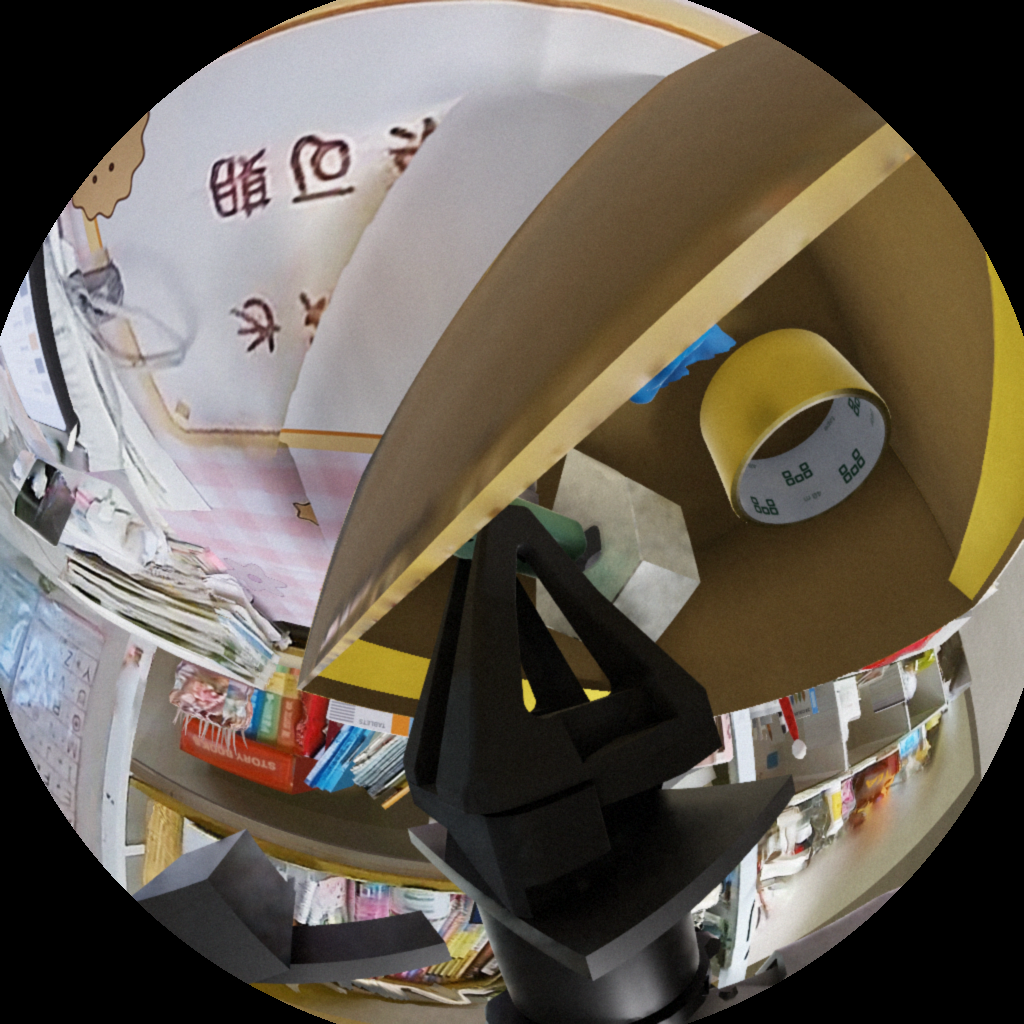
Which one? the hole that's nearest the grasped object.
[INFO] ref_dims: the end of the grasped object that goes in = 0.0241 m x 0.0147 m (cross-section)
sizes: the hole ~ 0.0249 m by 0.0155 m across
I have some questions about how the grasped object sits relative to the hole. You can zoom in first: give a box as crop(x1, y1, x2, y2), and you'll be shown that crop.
crop(530, 500, 630, 600)
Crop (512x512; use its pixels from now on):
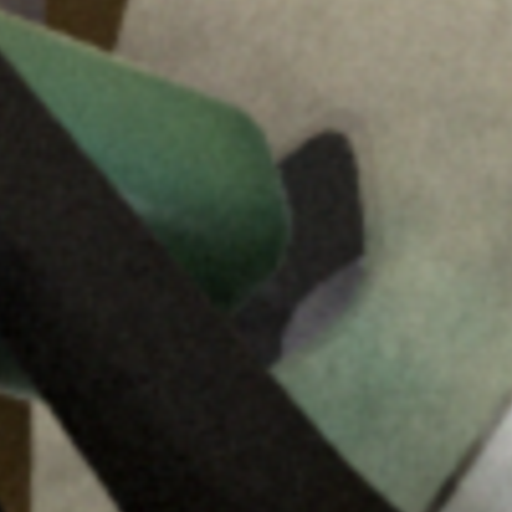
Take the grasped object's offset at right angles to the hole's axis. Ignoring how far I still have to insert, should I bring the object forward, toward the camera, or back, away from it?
I should bring it forward.
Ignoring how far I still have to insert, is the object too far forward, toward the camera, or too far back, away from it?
It's too far back.
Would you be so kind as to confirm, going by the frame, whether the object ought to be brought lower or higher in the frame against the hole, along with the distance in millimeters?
Higher, 0.8 mm
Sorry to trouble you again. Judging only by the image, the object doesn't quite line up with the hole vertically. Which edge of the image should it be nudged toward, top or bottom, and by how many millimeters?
Top, 0.8 mm
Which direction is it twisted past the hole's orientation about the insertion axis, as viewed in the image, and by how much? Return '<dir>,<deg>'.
counterclockwise,12
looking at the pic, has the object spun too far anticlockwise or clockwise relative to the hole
anticlockwise
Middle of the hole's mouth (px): (247, 282)
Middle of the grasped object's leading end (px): (210, 281)
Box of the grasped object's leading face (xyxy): [124, 143, 306, 415]
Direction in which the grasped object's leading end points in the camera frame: [0.87, 0.32, 0.37]
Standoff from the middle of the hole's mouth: 2.0 mm
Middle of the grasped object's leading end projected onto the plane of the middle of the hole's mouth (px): (231, 288)
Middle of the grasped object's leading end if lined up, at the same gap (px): (225, 275)
